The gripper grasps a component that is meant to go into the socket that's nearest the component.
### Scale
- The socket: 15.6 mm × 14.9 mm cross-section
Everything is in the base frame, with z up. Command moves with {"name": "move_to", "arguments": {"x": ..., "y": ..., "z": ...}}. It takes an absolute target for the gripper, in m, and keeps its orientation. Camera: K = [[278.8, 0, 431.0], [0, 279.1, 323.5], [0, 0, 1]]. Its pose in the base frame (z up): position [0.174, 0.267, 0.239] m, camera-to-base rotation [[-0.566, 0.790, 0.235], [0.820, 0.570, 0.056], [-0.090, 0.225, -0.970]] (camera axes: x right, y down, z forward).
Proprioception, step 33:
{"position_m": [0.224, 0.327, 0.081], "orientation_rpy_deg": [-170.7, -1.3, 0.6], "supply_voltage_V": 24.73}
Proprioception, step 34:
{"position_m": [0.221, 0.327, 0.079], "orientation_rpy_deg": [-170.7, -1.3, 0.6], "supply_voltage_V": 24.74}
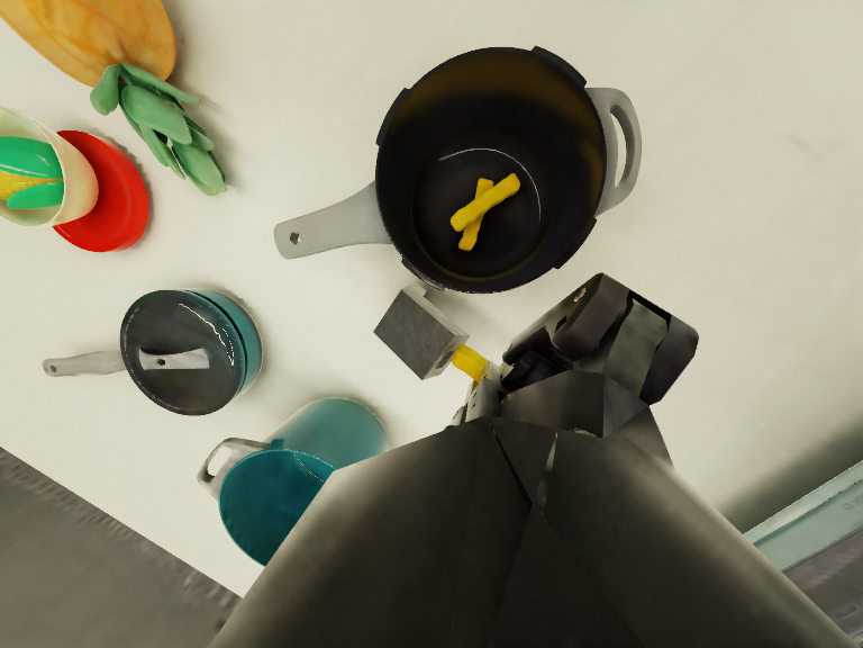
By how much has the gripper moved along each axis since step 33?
[-0.003, 0.000, -0.002]
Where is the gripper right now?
[0.221, 0.327, 0.079]
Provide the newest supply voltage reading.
24.74 V
